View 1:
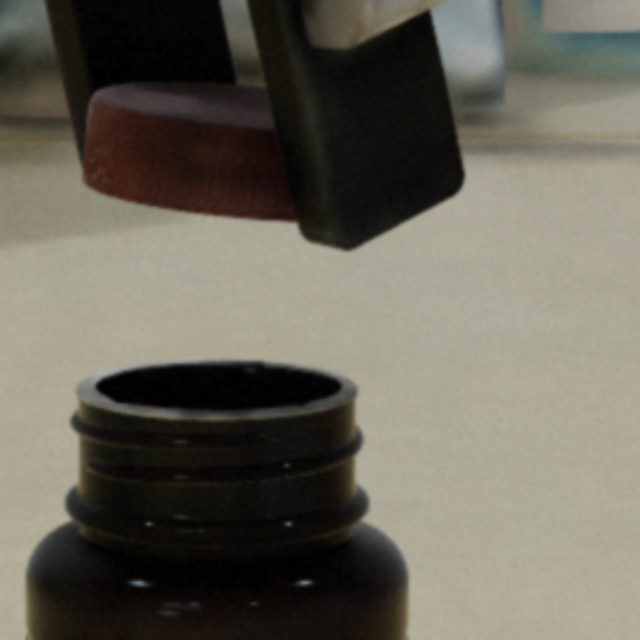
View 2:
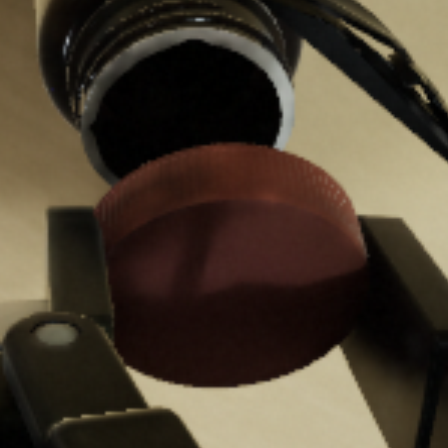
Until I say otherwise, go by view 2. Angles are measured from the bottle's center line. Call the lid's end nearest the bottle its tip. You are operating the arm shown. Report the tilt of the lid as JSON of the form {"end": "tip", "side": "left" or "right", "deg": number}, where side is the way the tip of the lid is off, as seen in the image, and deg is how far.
{"end": "tip", "side": "right", "deg": 3}
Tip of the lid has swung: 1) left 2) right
2
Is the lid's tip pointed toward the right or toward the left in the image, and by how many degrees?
Toward the right, 3°
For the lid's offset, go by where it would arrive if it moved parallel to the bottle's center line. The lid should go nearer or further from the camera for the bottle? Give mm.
Nearer, 6.7 mm.
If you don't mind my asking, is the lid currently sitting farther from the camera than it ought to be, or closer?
farther
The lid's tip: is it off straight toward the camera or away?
Toward, by 4°.
